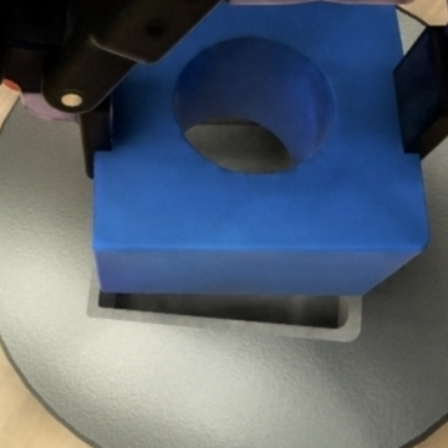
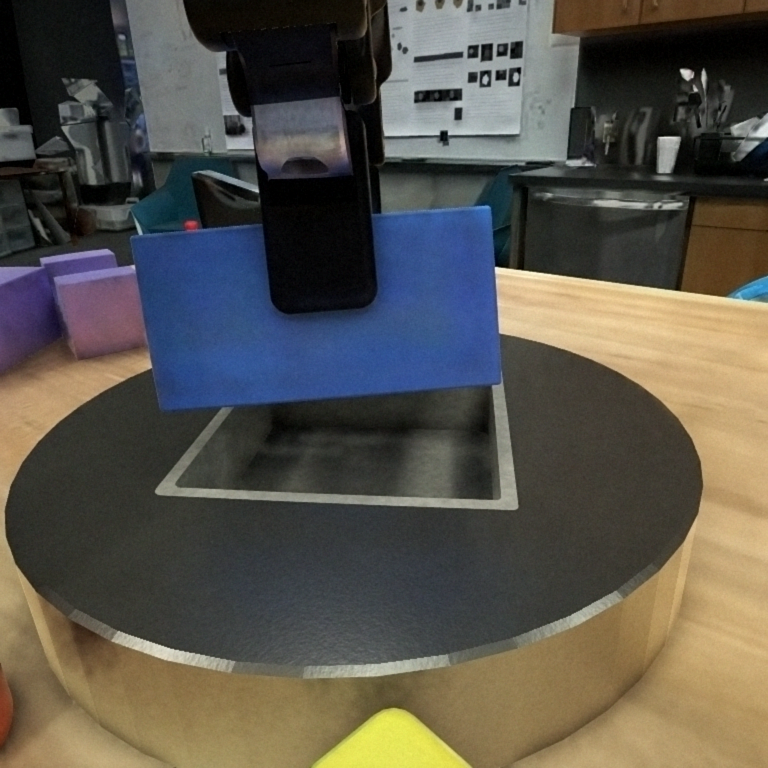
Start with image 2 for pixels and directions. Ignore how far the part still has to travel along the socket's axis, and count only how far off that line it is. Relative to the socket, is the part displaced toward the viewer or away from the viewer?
Away from the viewer
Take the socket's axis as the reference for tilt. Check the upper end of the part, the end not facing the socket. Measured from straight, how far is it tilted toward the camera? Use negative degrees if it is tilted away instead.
-11.1°
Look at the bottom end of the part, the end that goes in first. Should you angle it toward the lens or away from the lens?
away
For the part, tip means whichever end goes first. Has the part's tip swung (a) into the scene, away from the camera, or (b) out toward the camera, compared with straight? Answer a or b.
b
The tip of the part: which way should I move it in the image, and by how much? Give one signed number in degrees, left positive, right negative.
2.2°
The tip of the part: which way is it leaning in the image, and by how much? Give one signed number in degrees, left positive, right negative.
-2.2°
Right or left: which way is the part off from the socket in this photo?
It's off to the left.
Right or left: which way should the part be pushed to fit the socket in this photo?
It should be pushed to the right.
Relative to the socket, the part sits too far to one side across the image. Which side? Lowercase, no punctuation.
left
